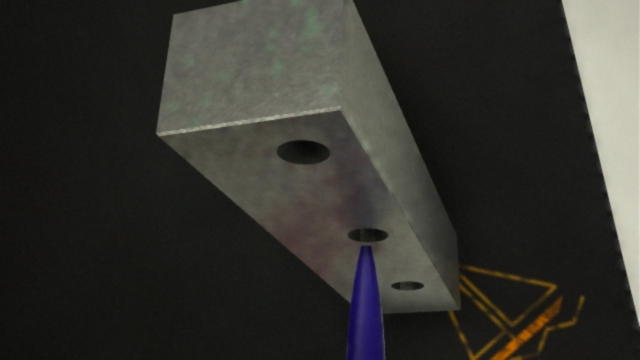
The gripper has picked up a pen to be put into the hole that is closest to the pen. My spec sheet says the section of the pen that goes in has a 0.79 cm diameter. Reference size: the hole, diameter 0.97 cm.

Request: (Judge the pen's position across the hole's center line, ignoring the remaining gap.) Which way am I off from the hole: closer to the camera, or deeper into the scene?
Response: Deeper into the scene.
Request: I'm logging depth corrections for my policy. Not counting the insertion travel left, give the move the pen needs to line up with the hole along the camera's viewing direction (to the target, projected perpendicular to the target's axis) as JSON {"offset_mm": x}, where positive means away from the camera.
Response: {"offset_mm": -3.6}
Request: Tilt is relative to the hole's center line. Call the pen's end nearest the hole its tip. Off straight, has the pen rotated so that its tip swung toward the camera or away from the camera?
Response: Toward the camera
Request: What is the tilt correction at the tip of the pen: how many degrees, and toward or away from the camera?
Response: 15° away from the camera
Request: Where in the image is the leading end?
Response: [366, 245]
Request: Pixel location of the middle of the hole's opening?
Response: [368, 235]
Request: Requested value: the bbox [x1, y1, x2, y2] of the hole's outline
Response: [347, 228, 388, 242]
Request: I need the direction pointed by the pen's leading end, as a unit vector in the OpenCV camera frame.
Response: [0.02, -0.99, 0.17]
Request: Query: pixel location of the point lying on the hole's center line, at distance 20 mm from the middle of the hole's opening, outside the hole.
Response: [368, 318]
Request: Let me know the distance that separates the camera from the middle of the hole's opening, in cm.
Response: 16.2 cm
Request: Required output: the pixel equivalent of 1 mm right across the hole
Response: 4.2
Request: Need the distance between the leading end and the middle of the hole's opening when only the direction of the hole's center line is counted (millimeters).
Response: 1.4
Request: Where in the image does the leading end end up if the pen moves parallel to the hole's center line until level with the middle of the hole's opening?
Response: [366, 240]
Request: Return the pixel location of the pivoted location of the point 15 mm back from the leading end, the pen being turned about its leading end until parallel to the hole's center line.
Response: [366, 306]
